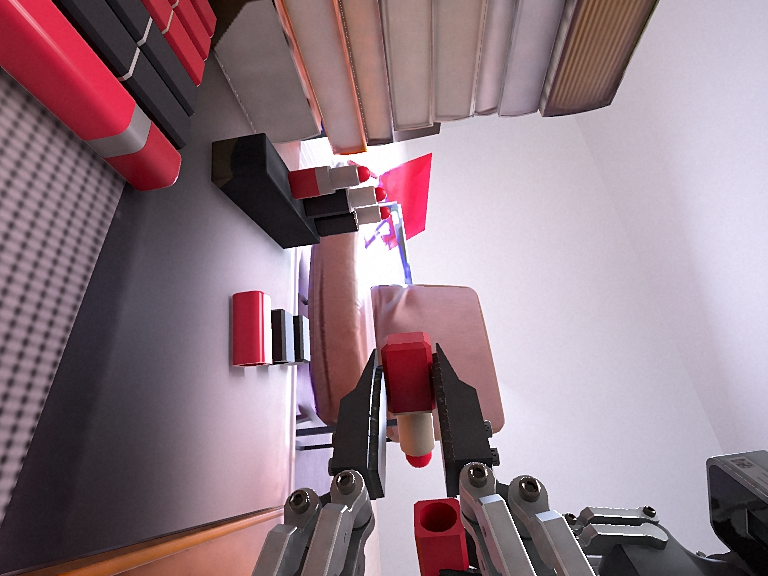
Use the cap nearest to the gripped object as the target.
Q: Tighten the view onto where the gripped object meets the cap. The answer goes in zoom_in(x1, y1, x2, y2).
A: zoom_in(290, 350, 510, 570)
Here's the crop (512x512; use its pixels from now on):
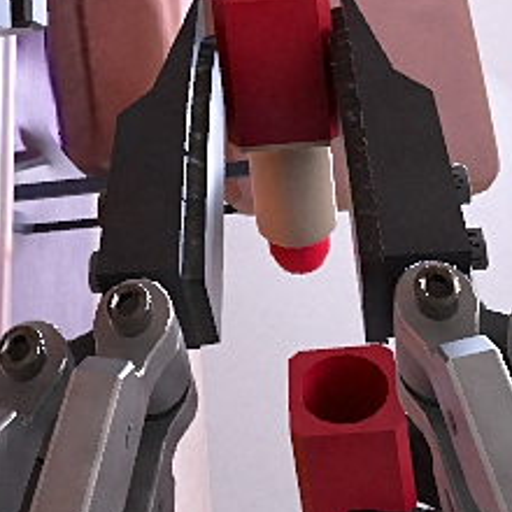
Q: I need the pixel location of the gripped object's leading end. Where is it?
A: (302, 266)
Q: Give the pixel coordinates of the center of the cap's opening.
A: (343, 387)
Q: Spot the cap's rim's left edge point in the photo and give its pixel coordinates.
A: (298, 393)
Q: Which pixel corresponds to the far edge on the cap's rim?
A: (338, 354)
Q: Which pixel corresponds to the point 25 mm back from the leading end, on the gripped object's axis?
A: (288, 145)
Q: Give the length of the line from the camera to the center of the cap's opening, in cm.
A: 19.0 cm
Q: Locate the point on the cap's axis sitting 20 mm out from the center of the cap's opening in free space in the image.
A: (330, 291)
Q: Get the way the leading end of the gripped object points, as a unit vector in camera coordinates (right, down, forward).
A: [0.12, 0.98, 0.14]
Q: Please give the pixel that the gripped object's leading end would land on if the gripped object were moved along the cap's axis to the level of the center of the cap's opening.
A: (314, 353)
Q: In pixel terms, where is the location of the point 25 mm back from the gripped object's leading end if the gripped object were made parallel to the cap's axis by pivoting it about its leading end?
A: (284, 147)
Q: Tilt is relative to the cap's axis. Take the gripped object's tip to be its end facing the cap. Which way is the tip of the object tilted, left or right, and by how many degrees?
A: Left, 1.7 degrees
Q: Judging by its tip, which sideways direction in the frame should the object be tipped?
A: Right
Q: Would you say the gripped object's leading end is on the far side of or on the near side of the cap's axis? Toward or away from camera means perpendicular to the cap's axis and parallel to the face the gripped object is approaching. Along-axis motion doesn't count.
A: far side
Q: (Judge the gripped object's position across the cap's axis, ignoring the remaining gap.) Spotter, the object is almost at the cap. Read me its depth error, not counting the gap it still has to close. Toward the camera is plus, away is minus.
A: -10 mm
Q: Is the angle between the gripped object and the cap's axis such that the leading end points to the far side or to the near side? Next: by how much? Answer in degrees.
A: 0.8° to the near side
